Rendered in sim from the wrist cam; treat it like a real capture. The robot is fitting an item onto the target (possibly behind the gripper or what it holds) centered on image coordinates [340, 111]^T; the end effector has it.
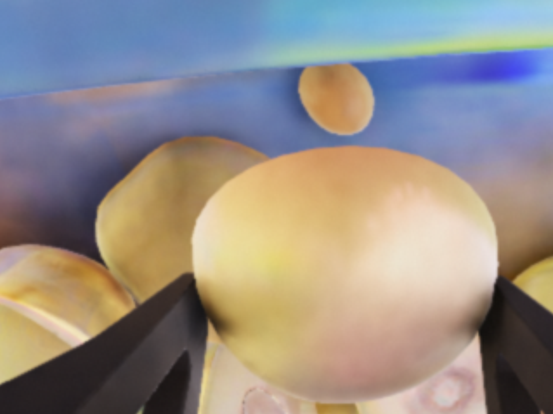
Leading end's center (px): (346, 259)
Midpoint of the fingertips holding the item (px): (343, 303)
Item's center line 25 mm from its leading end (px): (346, 380)
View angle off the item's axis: 51°
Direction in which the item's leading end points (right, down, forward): [0.01, -0.64, 0.77]
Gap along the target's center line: 53 mm
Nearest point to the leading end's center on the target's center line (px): (375, 257)
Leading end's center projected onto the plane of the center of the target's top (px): (319, 112)
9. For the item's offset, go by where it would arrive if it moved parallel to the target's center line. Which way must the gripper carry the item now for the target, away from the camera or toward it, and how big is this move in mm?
Away from the camera, 1 mm.
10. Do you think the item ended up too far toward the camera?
Yes
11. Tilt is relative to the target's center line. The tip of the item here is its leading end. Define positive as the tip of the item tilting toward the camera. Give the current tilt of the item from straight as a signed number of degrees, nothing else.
6
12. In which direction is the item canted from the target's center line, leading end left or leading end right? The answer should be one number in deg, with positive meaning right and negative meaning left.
+8
